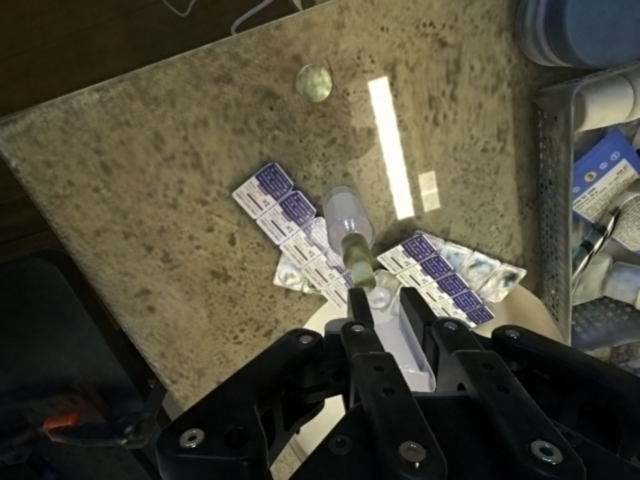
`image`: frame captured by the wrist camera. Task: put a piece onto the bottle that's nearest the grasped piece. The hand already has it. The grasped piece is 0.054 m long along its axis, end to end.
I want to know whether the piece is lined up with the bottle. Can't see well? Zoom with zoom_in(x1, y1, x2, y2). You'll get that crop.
zoom_in(320, 240, 450, 370)
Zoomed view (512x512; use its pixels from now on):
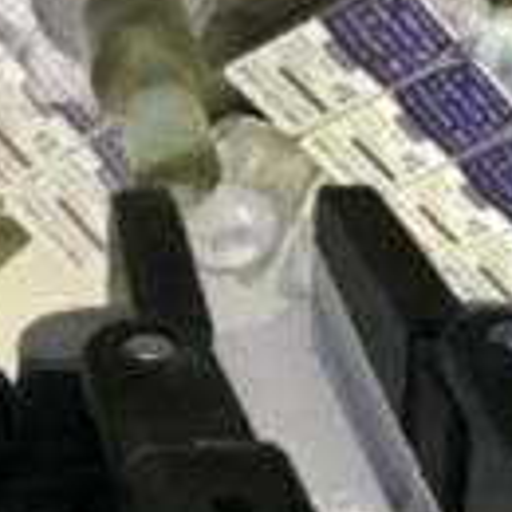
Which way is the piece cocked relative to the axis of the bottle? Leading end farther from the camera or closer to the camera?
farther
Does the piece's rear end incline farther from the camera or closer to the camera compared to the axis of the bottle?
closer
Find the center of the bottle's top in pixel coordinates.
[178, 178]
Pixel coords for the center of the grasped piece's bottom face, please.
[228, 259]
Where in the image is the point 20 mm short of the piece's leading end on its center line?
[263, 354]
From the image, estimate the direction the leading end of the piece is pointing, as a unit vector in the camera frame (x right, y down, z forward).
[-0.04, -0.35, 0.94]
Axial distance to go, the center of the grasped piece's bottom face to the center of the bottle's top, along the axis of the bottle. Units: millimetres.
17.4 mm
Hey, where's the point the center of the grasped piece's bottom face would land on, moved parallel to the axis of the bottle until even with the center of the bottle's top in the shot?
[204, 183]
